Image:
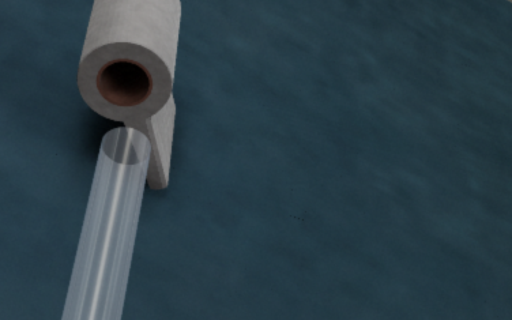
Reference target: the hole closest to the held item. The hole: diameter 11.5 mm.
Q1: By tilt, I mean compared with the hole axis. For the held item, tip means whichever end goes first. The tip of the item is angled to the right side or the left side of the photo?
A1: It is angled to the right side.
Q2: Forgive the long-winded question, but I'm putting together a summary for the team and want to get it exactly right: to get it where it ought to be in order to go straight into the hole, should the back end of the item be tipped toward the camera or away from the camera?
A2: Toward
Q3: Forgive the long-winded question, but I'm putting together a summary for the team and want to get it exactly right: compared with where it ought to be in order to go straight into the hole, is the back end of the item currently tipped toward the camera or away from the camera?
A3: Away
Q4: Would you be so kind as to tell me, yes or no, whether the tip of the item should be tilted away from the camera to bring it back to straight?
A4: Yes
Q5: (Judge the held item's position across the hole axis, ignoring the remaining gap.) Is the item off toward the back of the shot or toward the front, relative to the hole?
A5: Toward the back
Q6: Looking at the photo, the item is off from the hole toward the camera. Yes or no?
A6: No
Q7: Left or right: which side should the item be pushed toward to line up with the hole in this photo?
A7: left
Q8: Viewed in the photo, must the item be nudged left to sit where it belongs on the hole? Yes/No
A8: Yes
